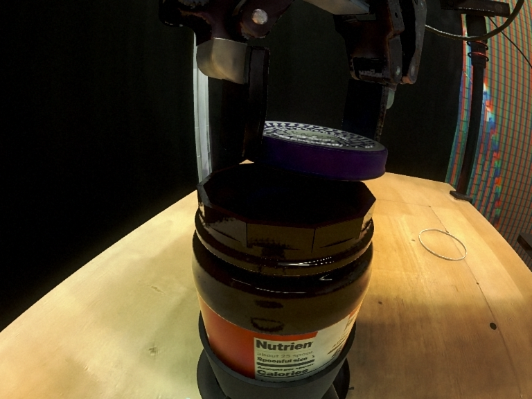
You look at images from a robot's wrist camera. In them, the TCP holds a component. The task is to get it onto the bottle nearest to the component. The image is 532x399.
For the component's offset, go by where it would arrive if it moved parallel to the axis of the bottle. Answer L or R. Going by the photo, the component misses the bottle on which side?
R
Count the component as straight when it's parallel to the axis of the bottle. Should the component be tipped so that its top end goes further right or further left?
left
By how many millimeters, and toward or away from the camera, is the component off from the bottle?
27.7 mm away from the camera.
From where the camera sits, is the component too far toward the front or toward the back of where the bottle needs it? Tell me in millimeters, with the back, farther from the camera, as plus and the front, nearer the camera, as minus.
+27.7 mm
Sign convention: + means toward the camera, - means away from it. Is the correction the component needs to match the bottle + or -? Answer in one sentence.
The correction is +.
